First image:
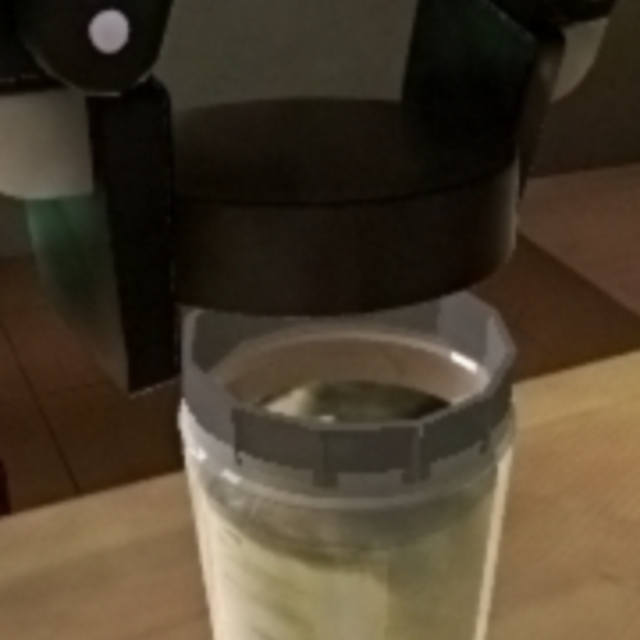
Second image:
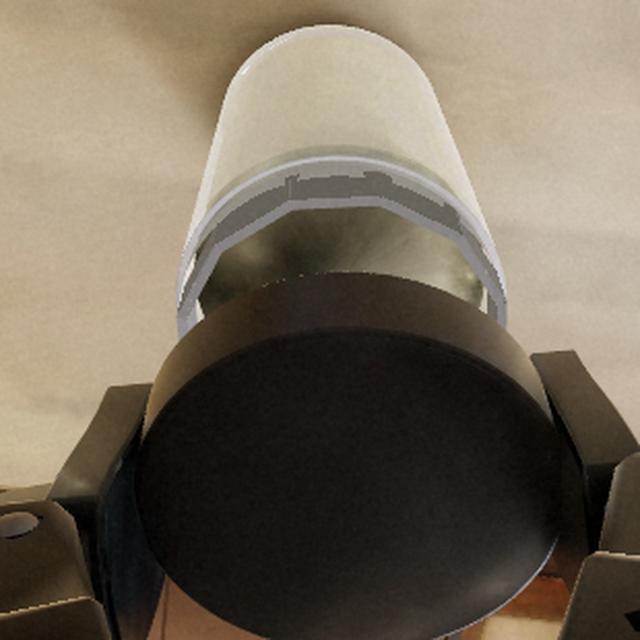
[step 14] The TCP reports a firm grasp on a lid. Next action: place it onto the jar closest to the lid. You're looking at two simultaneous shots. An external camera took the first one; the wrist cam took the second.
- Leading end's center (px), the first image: [321, 242]
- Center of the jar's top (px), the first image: [352, 334]
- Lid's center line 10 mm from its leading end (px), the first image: [314, 165]
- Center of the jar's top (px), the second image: [342, 349]
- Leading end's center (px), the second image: [347, 435]
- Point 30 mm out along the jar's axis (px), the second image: [345, 488]
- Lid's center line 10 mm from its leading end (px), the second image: [350, 490]
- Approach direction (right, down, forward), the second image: [0.01, -0.35, 0.94]
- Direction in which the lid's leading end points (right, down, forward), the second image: [-0.02, -0.43, 0.90]
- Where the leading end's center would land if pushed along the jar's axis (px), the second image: [346, 389]
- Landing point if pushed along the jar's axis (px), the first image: [323, 315]
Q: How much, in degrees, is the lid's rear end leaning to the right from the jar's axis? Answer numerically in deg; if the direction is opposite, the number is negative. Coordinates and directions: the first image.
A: -4
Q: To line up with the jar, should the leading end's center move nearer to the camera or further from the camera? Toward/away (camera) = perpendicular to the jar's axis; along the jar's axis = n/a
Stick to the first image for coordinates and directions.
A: Nearer
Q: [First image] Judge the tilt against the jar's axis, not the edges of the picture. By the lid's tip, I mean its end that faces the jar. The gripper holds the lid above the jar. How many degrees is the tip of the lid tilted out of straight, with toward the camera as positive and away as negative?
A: +4°
